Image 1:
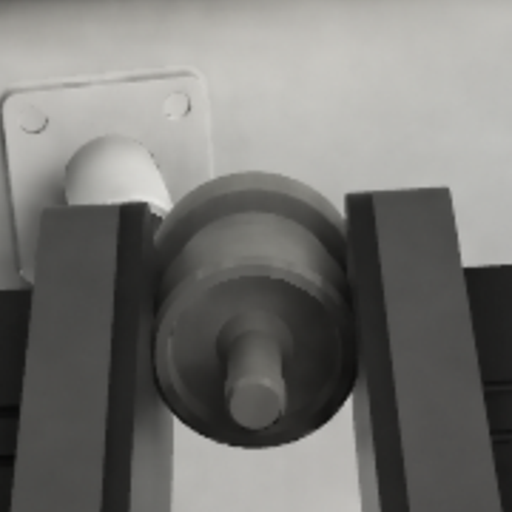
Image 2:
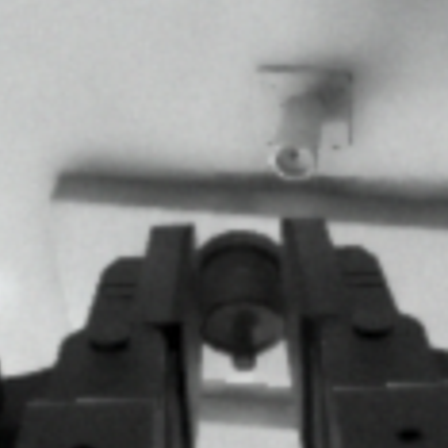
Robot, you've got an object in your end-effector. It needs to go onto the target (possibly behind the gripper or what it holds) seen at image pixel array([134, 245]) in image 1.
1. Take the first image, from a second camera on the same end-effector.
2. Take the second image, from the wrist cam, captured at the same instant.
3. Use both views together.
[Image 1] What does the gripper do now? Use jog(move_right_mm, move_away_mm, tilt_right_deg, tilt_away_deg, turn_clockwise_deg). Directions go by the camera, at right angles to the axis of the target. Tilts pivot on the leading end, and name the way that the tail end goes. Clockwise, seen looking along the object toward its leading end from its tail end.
jog(-7.6, 3.3, 10, 4, 0)
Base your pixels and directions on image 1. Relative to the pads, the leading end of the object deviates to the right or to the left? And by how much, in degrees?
0°
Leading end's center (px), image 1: (254, 268)
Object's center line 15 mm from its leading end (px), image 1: (254, 357)
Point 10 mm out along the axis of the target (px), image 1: (151, 293)
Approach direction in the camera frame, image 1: [-0.21, -0.45, 0.87]
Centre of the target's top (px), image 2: (293, 162)
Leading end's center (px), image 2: (239, 261)
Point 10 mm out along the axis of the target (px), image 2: (286, 199)
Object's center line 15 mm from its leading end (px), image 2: (242, 330)
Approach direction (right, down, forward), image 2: [0.14, -0.57, 0.81]
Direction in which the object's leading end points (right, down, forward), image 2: [-0.04, -0.58, 0.81]
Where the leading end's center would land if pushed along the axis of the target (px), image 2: (257, 184)
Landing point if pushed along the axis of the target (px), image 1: (208, 173)
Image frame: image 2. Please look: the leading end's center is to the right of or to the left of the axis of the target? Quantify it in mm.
5.3 mm left
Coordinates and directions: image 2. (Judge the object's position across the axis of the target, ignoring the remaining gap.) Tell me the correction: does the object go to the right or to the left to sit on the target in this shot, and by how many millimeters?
To the right, 5.3 millimeters
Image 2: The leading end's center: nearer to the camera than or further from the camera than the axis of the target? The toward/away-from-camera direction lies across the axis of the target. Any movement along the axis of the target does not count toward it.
Further
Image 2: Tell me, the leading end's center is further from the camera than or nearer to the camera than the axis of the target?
Further
